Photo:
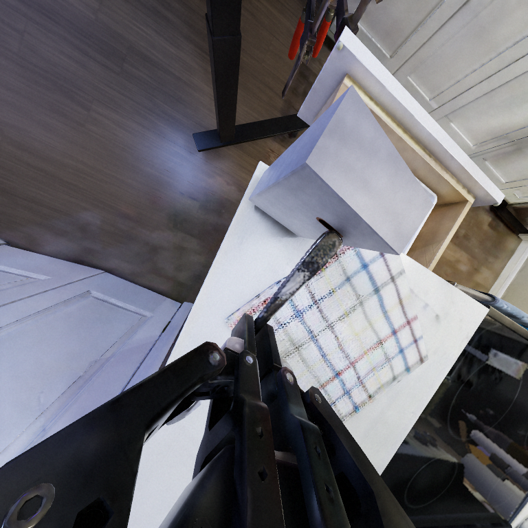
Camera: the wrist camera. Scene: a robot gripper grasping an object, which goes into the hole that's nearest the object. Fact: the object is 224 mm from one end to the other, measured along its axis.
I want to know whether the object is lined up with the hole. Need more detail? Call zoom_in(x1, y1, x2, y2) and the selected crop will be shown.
zoom_in(220, 190, 380, 350)
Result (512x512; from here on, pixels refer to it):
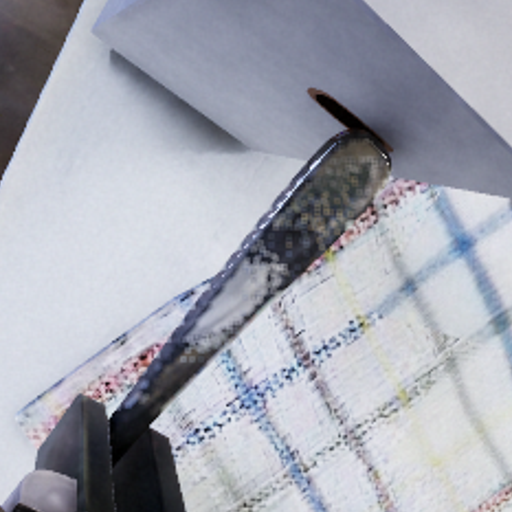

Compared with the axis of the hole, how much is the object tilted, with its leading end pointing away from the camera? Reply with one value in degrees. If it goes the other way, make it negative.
-4.0

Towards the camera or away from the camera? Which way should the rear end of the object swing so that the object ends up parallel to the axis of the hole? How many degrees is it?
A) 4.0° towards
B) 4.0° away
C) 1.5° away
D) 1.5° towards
A

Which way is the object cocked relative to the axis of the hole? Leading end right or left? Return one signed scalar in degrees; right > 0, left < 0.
9.6

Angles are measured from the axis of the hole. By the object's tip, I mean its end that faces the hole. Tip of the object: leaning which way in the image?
Right

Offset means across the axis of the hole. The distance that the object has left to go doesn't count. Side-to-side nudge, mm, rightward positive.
-7.3 mm

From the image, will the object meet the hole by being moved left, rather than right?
Yes
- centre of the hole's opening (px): (350, 121)
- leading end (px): (378, 141)
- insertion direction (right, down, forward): [0.52, -0.85, -0.07]
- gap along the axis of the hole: 0.9 mm
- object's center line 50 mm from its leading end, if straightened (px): (254, 335)
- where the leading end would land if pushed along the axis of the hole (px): (380, 137)
